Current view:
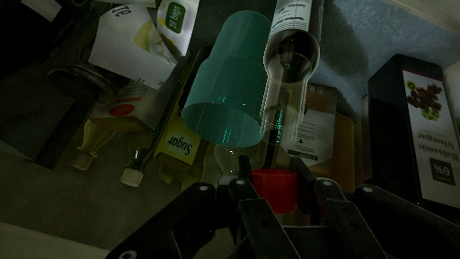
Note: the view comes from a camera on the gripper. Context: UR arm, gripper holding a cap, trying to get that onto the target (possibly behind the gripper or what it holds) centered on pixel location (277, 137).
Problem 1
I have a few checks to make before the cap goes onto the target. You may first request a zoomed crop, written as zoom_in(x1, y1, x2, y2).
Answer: zoom_in(190, 80, 340, 230)
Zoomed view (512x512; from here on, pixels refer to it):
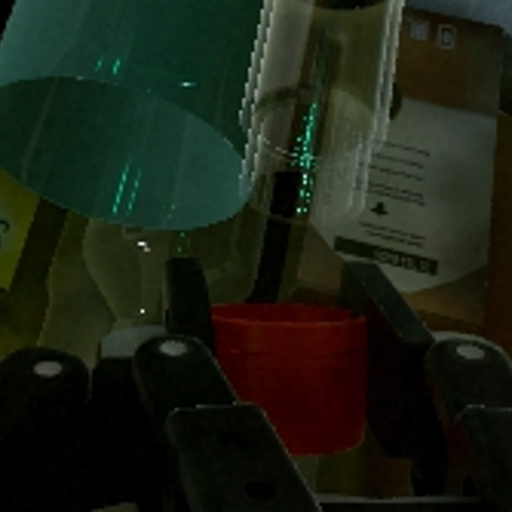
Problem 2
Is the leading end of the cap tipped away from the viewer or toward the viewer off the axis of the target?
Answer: toward
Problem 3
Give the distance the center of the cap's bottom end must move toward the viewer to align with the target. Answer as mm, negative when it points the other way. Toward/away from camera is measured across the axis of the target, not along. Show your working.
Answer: Leading end at (280, 312), target at (299, 197)
Gap along the axis ≈ 26.7 mm
Pushed straight on, it lands at (300, 190)
Its miss has a component of 6.7 px toward the viewer
Scale that way ≈ 2.3 px/mm
Offset = 6.7 / 2.3 = 2.9 mm
=> -2.9
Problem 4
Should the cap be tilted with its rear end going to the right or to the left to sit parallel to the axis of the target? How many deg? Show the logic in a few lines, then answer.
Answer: Leading end at (280, 312)
20 mm back along its center line: (279, 419)
If it were straight, that would be at (262, 417)
The difference has a component of 17.3 px to the right
At about 5.57 px/mm, that's 17.3 / 5.57 = 3.1 mm
Its rear end leans asin(3.1 / 20) = 9° that way, so its leading end points to the left
=> 9° left
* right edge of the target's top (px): (363, 208)
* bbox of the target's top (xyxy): [238, 164, 363, 226]
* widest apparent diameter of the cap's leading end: 169 px
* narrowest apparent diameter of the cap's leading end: 20 px
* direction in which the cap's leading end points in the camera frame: [0.02, -1.00, 0.05]
